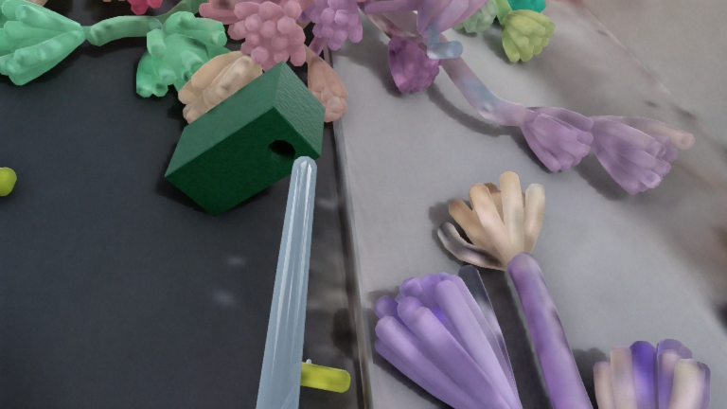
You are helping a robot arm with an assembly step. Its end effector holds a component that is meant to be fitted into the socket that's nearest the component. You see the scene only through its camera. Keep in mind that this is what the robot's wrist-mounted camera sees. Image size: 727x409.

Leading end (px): [305, 162]
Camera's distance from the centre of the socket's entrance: 15.7 cm
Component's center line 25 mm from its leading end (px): [299, 212]
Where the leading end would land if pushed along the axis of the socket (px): [305, 159]
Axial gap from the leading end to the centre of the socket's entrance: 1.6 mm
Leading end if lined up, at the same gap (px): [280, 155]
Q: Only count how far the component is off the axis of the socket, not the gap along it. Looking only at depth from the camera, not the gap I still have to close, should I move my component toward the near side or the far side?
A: Toward the near side.
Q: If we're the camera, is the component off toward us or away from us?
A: away from us
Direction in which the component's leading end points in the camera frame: [-0.03, -0.56, 0.83]
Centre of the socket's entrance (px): [281, 151]
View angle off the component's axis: 30°
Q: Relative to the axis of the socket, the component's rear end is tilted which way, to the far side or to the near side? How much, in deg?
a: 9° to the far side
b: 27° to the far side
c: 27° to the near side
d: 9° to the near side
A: d
